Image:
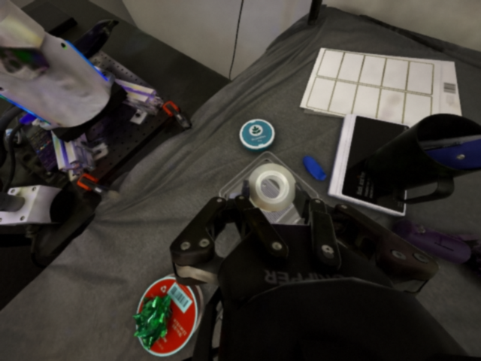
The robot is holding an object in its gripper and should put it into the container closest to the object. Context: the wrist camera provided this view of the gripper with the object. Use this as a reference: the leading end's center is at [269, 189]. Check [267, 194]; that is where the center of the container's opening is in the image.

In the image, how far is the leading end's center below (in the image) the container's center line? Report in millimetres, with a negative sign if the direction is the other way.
-2

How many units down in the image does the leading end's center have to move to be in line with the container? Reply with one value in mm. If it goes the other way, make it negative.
2

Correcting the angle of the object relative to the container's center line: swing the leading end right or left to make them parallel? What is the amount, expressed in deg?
right, 5 degrees

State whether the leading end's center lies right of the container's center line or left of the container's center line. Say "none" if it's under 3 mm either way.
none

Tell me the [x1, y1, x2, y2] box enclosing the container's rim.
[218, 150, 320, 249]

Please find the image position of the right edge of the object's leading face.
[291, 189]

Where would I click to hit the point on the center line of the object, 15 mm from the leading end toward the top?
[271, 187]

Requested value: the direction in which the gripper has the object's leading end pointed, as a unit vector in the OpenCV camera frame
[0.01, 0.22, 0.98]

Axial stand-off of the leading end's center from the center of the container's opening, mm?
Unclear when looking along the axis: probably 13 to 34 mm. A side view would settle it.

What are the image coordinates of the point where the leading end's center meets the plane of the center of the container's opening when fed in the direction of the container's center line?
[267, 193]

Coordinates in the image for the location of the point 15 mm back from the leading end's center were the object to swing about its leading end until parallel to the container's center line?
[270, 185]
